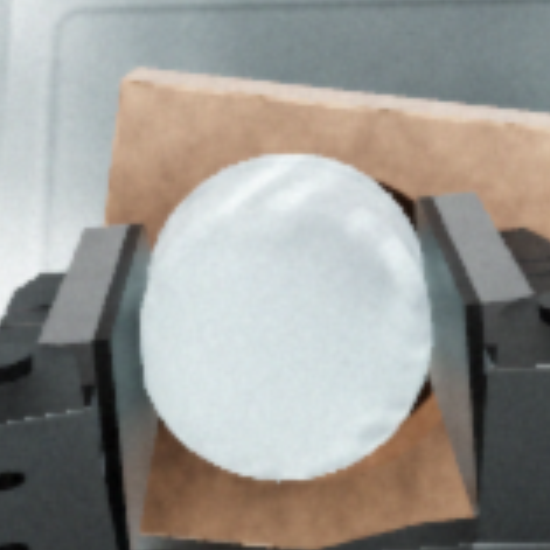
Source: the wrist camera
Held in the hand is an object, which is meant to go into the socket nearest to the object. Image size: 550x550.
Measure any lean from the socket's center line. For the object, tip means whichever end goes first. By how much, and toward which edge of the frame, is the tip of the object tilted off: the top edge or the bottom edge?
8° toward the top edge
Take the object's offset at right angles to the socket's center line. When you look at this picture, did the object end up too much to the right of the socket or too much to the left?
left
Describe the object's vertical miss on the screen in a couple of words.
Too far up
